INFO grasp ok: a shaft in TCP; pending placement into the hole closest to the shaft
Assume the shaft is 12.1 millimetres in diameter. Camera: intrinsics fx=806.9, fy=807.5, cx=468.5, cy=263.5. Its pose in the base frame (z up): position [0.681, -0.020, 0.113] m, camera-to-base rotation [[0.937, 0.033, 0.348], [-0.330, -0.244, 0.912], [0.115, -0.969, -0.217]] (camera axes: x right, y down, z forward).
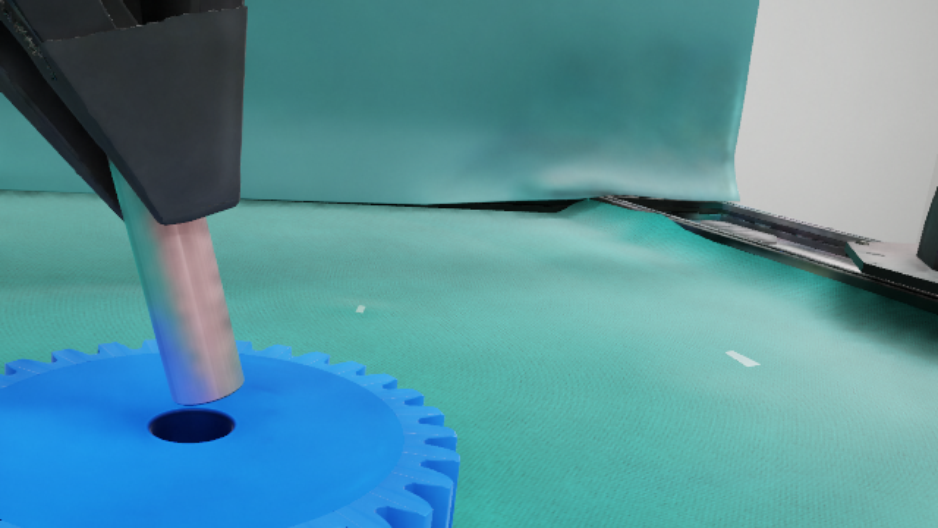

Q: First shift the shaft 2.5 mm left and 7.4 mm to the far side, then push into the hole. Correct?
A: No. Tilt the shaft's top 15° right, pivoting on its lower end. Then make that move, and guide it straight in.
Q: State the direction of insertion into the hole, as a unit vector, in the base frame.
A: [0.00, 0.00, -1.00]
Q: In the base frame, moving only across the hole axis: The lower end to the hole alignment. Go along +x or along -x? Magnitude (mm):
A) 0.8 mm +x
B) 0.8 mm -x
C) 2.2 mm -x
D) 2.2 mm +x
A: C
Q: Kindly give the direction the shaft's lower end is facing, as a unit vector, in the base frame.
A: [0.26, -0.02, -0.97]
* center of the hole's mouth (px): (192, 424)
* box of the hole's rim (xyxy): [151, 409, 232, 441]
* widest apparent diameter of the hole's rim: 81 px
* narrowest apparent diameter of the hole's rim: 32 px
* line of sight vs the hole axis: 65°
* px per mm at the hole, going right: 5.8
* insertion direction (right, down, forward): [-0.12, 0.97, 0.22]
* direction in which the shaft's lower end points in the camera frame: [0.14, 0.95, 0.29]
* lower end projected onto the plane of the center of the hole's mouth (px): (206, 442)
